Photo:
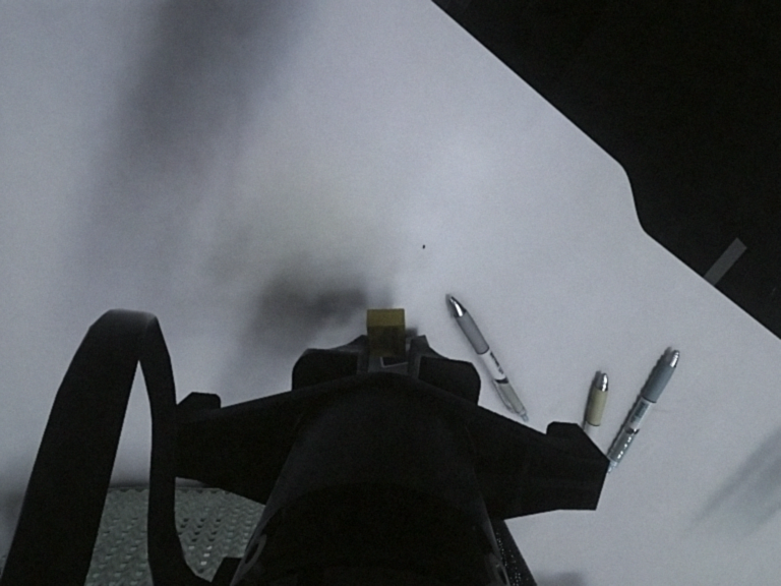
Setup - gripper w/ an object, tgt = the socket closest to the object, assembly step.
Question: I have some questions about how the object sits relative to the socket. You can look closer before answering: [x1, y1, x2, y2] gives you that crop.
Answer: [330, 280, 480, 430]
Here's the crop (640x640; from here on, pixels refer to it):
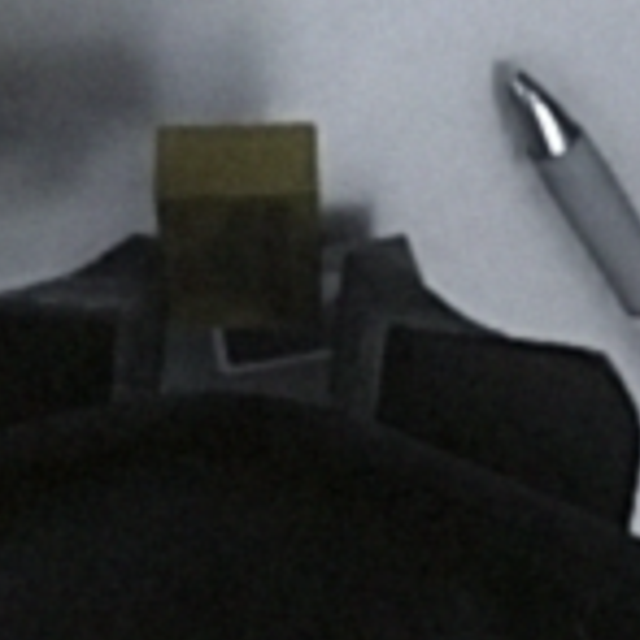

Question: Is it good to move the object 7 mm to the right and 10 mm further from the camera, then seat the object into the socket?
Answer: Not yet. Tilt the object's back end 9.5 degrees further from the camera, pivoting on its leading end. Twist it 9.3 degrees anticlockwise, as seen from its back end. Then make that move, and guide it straight in.

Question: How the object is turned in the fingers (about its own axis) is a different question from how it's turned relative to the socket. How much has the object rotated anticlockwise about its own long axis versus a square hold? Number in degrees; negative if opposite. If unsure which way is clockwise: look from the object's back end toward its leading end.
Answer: 4.9

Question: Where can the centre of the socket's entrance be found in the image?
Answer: (294, 319)

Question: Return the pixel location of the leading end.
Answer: (246, 293)

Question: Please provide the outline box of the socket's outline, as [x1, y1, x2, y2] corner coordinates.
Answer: [214, 273, 379, 367]

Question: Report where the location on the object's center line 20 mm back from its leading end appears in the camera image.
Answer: (240, 214)

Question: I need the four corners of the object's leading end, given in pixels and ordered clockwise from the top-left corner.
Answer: (174, 261), (316, 255), (321, 327), (173, 333)

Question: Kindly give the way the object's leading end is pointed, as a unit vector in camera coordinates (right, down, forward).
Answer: [0.03, 0.68, 0.73]

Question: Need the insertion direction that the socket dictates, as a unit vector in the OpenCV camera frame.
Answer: [0.04, 0.79, 0.61]

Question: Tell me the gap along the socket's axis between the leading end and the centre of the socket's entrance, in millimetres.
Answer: 18

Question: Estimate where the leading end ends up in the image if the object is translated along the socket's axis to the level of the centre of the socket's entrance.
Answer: (251, 371)

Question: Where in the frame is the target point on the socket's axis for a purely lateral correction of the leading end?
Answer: (292, 241)
